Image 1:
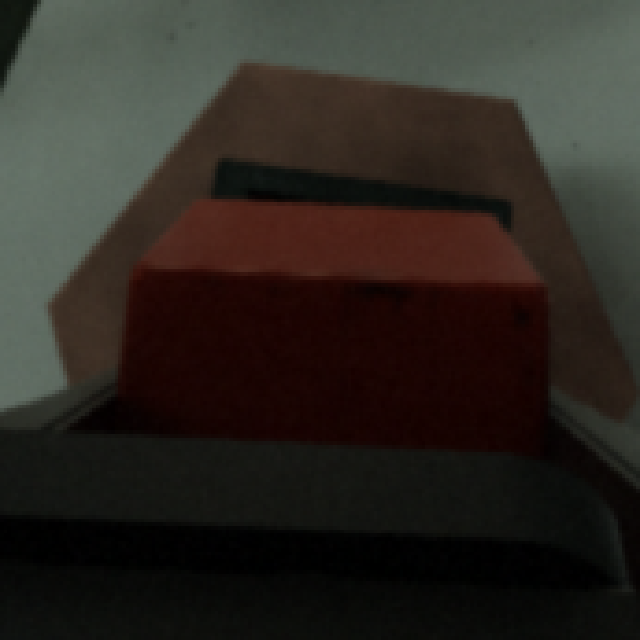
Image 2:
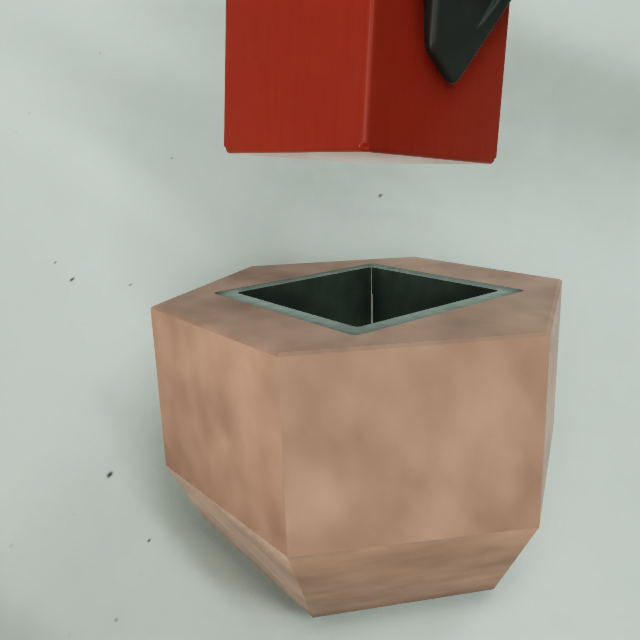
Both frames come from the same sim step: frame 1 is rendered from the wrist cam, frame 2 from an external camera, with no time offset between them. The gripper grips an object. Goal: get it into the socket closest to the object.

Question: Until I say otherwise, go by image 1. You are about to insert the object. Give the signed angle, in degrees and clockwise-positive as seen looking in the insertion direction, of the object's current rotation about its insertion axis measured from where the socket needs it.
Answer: -5°
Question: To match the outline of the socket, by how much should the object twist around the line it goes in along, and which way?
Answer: Clockwise, 5°.
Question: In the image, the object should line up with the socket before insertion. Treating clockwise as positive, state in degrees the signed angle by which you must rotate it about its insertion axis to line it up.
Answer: +5°
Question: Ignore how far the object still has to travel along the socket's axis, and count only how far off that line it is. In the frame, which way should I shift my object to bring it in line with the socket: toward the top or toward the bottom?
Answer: bottom
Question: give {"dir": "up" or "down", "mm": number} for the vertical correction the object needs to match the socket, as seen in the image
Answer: {"dir": "down", "mm": 2.4}
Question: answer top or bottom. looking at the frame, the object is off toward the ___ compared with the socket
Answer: top
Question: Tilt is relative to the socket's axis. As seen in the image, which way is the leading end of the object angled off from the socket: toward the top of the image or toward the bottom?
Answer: top
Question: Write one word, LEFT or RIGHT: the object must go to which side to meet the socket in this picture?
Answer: RIGHT
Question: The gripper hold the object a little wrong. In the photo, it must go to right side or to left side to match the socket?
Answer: Right side
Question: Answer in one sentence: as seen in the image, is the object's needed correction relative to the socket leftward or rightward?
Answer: Its needed correction is rightward.
